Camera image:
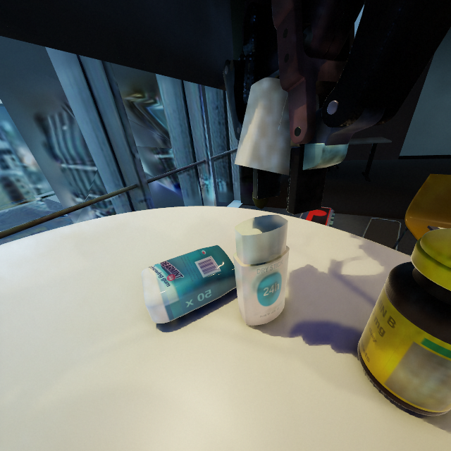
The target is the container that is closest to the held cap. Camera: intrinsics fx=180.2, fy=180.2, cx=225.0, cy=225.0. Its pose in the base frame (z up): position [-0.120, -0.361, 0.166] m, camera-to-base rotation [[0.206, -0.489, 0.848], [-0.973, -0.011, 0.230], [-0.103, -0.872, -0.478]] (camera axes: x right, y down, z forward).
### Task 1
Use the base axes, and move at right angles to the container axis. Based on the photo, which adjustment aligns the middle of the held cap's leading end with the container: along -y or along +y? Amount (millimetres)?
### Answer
+y, 5.1 mm

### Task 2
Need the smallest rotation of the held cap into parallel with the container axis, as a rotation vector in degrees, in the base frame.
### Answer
[-15, -12, 0]

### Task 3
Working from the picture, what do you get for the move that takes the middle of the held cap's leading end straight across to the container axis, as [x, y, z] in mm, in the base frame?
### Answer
[-2.3, 5.1, 0.0]

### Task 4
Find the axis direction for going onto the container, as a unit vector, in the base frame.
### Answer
[0.00, 0.00, -1.00]

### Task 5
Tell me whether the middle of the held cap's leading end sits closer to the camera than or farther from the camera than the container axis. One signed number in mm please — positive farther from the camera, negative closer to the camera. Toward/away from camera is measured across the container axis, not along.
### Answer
2.2

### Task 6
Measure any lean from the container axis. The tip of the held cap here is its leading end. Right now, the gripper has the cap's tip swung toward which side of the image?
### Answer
Left

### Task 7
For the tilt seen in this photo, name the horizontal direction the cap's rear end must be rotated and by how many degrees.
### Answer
Left, 15°

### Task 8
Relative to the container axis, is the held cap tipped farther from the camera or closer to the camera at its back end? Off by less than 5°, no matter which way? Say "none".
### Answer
farther
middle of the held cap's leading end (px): (269, 171)
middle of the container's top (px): (261, 223)
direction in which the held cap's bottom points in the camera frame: [-0.20, 0.92, 0.33]
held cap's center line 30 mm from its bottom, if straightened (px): (269, 118)
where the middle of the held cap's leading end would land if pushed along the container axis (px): (268, 222)
